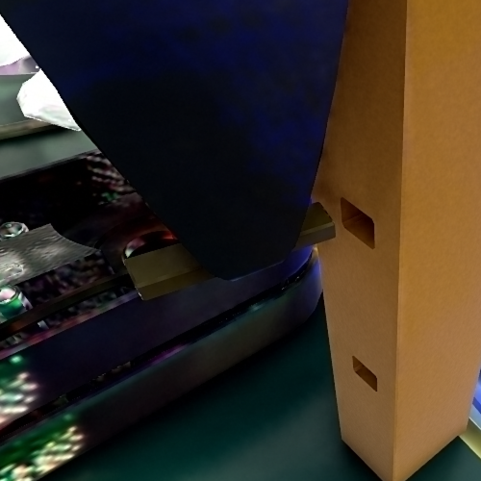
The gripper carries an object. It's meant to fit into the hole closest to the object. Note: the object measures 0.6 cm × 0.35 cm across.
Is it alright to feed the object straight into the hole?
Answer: No. Swing the object's back end 7 degrees toward the bottom of the picture and 9 degrees nearer to the camera, pivoting on its leading end. Twist it 5 degrees anticlockwise, as seen from its back end. Shift the object 3 mm toward the bottom of the picture and 2 mm further from the camera. Then guide it straight in.

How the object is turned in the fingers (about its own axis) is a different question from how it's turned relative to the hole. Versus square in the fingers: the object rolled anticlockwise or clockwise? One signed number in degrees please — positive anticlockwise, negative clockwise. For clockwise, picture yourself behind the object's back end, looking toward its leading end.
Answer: -17

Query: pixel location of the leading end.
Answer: (328, 219)

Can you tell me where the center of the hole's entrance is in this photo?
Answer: (357, 223)

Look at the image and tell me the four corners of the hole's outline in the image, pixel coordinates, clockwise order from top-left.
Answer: (339, 195), (374, 220), (374, 251), (342, 226)

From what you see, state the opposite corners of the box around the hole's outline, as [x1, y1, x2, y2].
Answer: [339, 195, 374, 251]

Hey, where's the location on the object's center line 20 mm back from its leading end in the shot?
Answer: (204, 258)

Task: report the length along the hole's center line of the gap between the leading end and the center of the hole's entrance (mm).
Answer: 6

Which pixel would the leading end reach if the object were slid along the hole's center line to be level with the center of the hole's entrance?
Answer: (354, 207)

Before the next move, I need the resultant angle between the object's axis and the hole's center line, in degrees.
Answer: 12
